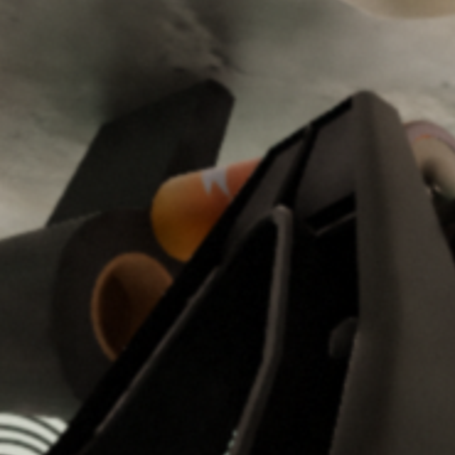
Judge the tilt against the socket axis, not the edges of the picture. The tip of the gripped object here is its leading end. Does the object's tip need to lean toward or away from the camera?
It needs to lean toward the camera.
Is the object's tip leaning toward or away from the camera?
It's leaning away from the camera.
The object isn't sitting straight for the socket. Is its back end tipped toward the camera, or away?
Toward
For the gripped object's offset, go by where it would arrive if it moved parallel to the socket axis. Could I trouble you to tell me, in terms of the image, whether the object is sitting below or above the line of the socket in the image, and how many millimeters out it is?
Above, 9.5 mm
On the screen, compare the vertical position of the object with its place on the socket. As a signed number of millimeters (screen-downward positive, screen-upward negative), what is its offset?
-9.5 mm
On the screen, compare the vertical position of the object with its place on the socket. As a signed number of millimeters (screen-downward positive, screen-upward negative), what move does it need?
+9.5 mm
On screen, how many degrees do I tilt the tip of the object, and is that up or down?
2°, down
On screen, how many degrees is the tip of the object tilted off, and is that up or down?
2°, up
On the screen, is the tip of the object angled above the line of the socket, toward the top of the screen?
Yes
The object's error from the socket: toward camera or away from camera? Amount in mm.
Away from camera, 8.5 mm.
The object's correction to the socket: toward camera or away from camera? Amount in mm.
Toward camera, 8.5 mm.
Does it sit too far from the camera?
Yes.
